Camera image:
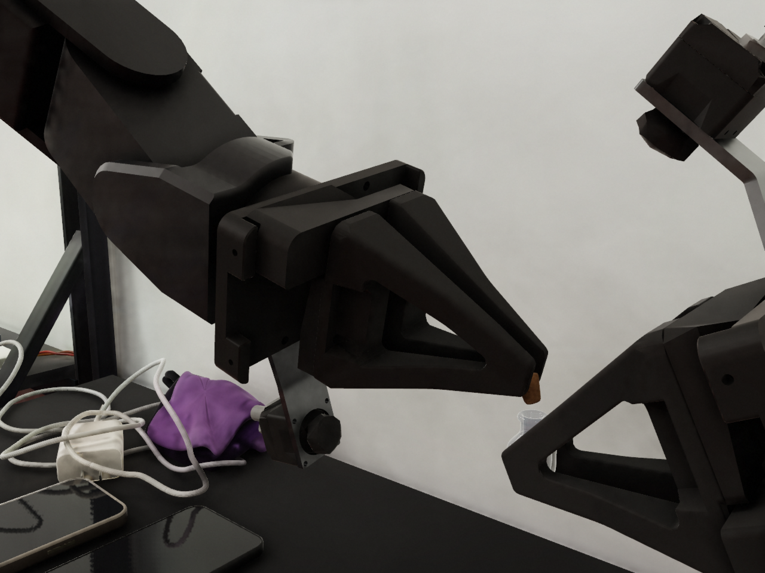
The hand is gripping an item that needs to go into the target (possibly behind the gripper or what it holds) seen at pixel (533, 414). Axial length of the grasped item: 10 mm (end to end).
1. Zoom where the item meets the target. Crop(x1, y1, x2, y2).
crop(490, 350, 590, 450)
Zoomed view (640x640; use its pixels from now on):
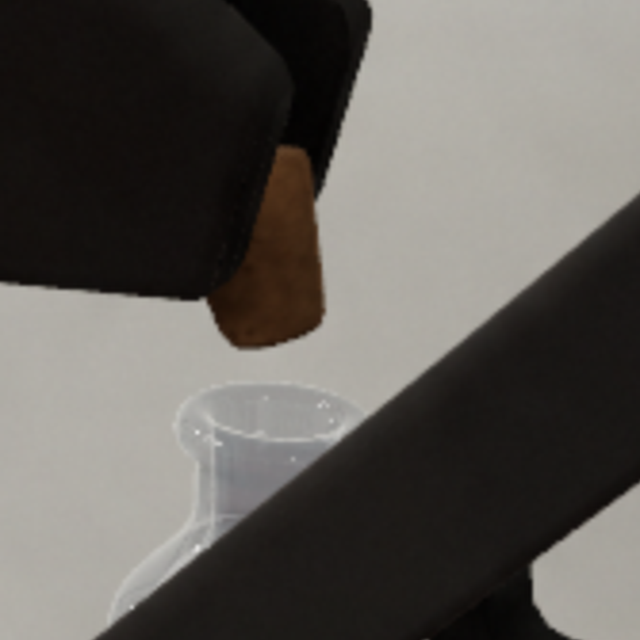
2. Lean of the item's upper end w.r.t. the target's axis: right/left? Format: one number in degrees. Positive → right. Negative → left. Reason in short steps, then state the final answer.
Leading end at (278, 340)
10 mm back along its center line: (228, 156)
If it were straight, that would be at (287, 160)
The difference has a component of 59.8 px left
At about 19.5 px/mm, that's 59.8 / 19.5 = 3.1 mm
Its upper end leans asin(3.1 / 10) = 18° that way, so its leading end points right
Answer: -18
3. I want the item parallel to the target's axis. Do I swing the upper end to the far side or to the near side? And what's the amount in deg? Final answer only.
near side, 10°
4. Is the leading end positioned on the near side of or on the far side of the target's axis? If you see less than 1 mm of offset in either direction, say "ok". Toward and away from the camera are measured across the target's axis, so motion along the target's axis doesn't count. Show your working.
Leading end at (278, 340), target at (275, 413)
Gap along the axis ≈ 4.3 mm
Pushed straight in, it lands at (274, 417)
Its miss has a component of 4.4 px to the near side
Scale that way ≈ 6.97 px/mm
Offset = 4.4 / 6.97 = 0.6 mm
Answer: ok
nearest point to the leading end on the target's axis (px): (279, 336)
